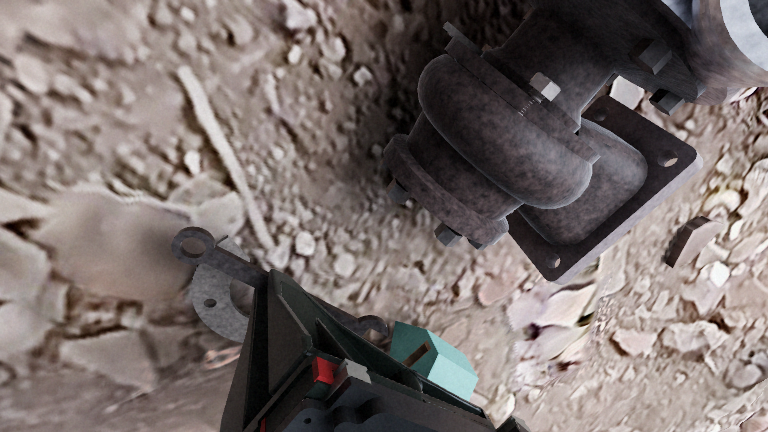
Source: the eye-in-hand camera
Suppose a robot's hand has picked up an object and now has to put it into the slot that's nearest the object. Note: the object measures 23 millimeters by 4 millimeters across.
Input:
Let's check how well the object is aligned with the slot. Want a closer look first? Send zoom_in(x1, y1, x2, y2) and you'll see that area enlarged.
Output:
zoom_in(300, 230, 470, 400)
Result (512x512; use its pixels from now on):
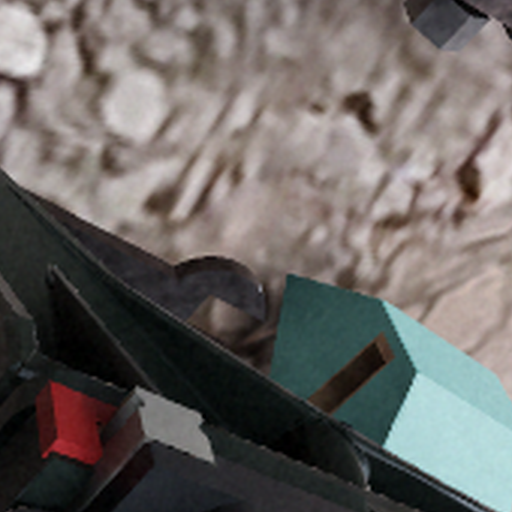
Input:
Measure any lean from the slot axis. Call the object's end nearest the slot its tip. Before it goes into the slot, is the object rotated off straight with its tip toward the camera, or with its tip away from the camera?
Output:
It's rotated with its tip toward the camera.
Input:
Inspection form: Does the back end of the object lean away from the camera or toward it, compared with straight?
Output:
The back end leans 6° away from the camera.
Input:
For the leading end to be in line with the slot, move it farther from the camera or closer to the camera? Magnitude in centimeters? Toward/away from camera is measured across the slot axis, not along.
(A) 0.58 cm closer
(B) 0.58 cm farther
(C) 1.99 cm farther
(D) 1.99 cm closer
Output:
B
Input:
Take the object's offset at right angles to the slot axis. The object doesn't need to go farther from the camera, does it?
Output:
Yes, it does.
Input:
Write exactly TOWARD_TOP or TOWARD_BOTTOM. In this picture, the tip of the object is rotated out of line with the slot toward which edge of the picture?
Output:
TOWARD_TOP
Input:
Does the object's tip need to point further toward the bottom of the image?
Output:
Yes
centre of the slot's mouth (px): (337, 390)
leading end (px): (245, 332)
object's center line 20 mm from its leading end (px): (164, 291)
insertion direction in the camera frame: [0.67, 0.55, 0.51]
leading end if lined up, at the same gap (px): (226, 326)
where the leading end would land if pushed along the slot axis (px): (356, 397)
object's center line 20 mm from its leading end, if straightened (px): (172, 289)
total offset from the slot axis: 0.58 cm
